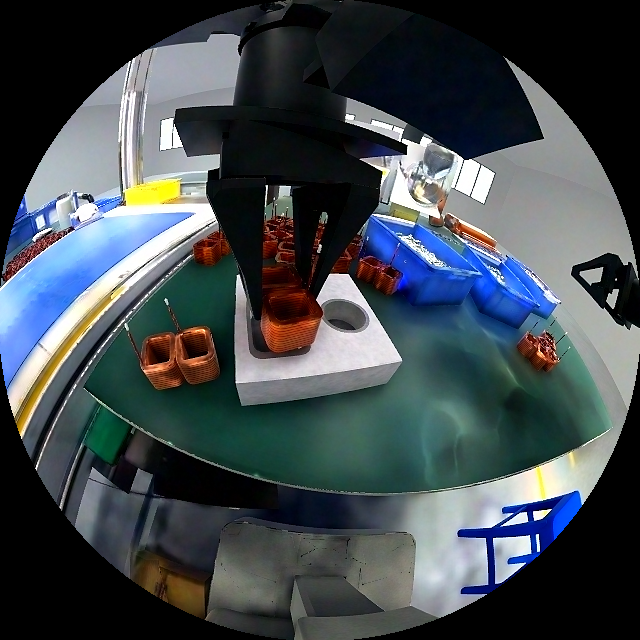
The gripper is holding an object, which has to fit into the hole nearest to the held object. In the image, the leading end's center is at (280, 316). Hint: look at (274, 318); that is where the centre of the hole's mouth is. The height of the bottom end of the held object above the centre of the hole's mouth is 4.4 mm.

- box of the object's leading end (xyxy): [251, 289, 314, 352]
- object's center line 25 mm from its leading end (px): (283, 285)
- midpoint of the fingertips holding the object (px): (281, 309)
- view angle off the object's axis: 44.7°
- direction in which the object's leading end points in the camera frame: [-0.20, 0.69, 0.70]
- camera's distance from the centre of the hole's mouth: 14.7 cm
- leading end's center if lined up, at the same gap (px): (274, 313)
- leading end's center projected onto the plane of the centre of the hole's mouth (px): (279, 321)
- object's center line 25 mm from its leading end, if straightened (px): (282, 283)
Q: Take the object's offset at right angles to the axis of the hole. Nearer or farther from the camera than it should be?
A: nearer
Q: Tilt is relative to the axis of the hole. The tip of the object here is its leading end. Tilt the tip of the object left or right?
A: Right
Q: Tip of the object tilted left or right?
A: Left
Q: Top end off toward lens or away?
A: toward
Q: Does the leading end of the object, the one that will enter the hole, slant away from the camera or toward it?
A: away
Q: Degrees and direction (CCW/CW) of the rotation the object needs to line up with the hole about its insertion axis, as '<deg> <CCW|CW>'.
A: 11.3 CW
